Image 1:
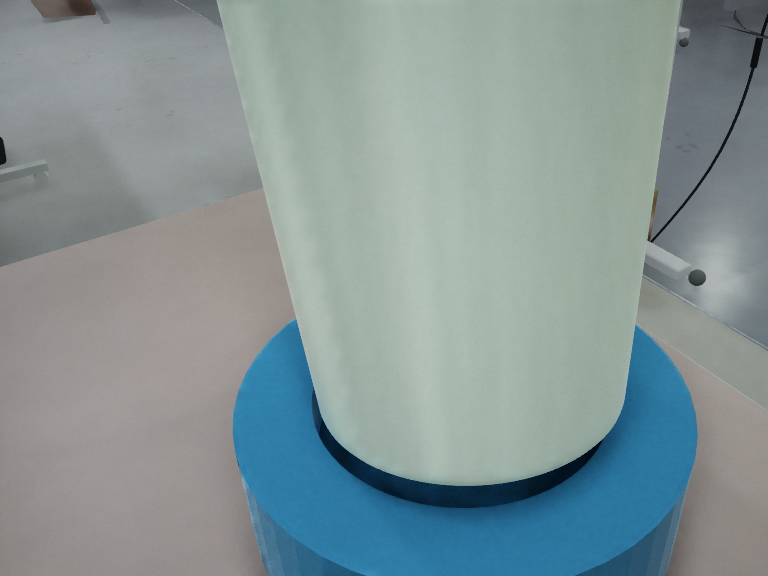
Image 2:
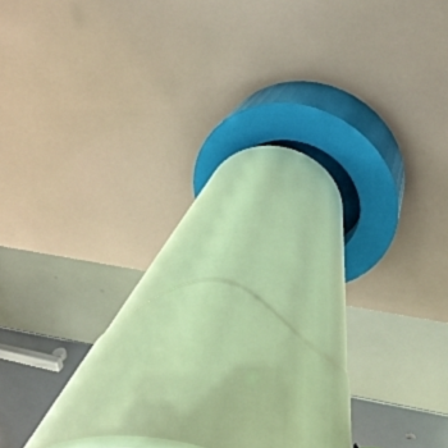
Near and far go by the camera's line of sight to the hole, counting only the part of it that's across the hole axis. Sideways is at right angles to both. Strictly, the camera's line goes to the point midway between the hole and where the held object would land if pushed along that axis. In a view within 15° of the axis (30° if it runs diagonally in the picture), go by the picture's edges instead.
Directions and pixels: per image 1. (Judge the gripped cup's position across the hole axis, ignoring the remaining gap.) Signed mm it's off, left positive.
-2.6 mm

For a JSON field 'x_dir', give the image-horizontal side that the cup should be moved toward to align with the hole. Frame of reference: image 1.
left

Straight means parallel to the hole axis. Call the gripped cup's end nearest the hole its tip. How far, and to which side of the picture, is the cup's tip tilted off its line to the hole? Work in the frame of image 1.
3° to the right

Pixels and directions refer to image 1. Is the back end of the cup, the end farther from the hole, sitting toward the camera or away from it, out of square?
Away from it

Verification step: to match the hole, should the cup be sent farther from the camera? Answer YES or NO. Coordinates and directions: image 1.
YES
